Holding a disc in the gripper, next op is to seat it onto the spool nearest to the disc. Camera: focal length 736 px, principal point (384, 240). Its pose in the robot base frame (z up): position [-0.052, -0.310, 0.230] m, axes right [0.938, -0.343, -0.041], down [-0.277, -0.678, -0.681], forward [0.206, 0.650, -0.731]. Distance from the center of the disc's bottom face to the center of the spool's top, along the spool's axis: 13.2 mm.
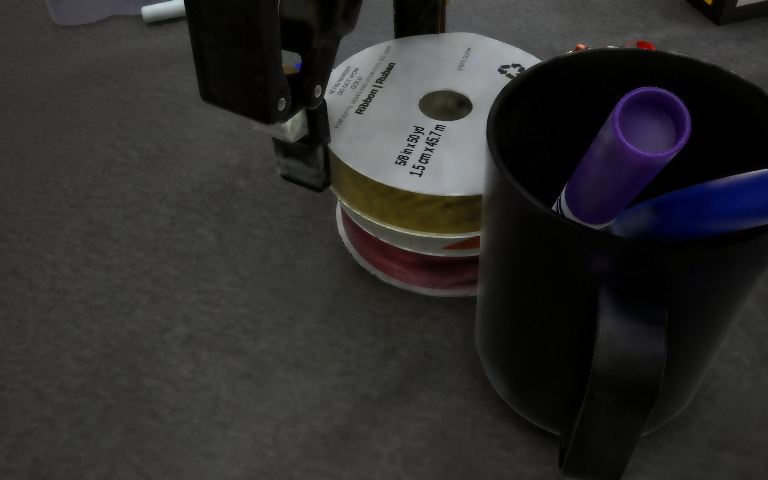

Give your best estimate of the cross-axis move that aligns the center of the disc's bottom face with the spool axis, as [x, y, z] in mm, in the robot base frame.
[4.9, 2.8, 0.0]

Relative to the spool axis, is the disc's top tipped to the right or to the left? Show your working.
Bottom at (441, 148)
20 mm back along its center line: (444, 107)
If it were straight, that would be at (442, 107)
The difference has a component of 2.0 px to the right
At about 2.64 px/mm, that's 2.0 / 2.64 = 0.8 mm
Its top leans asin(0.8 / 20) = 2° that way, so its bottom points to the left
Answer: Right

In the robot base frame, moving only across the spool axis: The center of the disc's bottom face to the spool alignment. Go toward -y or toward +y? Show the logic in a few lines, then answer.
Move to the right ≈ 3.3 mm, along [0.91, -0.41, 0.00]
Move further from the camera ≈ 4.6 mm, along [0.41, 0.91, 0.00]
y: 3.3 × -0.41 + 4.6 × 0.91 = 2.8 mm
Answer: +y

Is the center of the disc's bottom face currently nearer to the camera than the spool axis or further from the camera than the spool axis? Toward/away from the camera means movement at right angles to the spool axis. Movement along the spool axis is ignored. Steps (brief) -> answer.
Bottom at (441, 148), spool at (449, 165)
Gap along the axis ≈ 13.2 mm
Pushed straight on, it lands at (441, 173)
Its miss has a component of 7.4 px nearer to the camera
Scale that way ≈ 1.61 px/mm
Offset = 7.4 / 1.61 = 4.6 mm
Answer: Nearer

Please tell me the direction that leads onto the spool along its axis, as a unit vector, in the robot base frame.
[0.00, 0.00, -1.00]
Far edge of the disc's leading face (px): (444, 76)
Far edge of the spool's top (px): (451, 94)
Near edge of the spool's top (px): (447, 255)
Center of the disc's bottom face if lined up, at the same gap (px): (450, 141)
